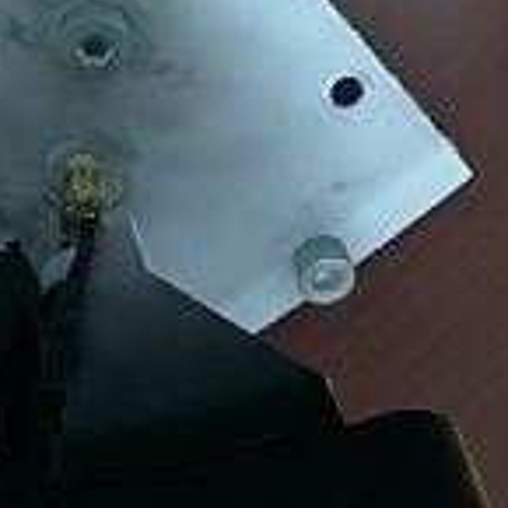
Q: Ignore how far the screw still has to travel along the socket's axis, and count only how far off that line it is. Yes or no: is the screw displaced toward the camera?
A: Yes
